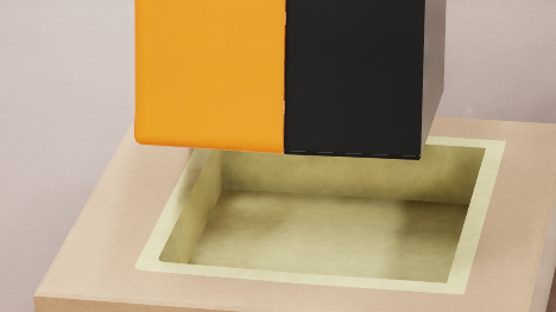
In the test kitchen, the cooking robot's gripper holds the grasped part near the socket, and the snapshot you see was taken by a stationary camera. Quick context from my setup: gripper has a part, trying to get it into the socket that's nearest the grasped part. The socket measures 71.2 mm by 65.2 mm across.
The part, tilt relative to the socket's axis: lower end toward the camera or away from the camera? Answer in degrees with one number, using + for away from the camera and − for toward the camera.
-11

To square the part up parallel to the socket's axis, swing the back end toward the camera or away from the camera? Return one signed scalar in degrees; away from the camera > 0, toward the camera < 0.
-11

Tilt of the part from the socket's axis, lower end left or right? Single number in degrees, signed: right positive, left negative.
-2

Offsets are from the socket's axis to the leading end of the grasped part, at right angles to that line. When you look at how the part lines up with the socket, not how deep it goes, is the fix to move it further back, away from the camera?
No

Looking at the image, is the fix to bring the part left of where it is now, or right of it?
The fix is to bring it right.

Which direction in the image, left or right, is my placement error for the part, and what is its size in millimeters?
Left, 7 mm

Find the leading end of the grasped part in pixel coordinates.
(295, 120)

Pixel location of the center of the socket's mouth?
(327, 202)

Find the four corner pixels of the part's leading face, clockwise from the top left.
(184, 83), (443, 94), (420, 162), (134, 149)

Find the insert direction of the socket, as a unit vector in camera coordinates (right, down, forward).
[0.03, 0.89, 0.46]

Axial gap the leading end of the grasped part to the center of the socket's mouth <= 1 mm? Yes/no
no

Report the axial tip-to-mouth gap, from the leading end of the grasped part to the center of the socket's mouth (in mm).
19

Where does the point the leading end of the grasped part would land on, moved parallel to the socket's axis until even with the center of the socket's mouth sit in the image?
(297, 194)
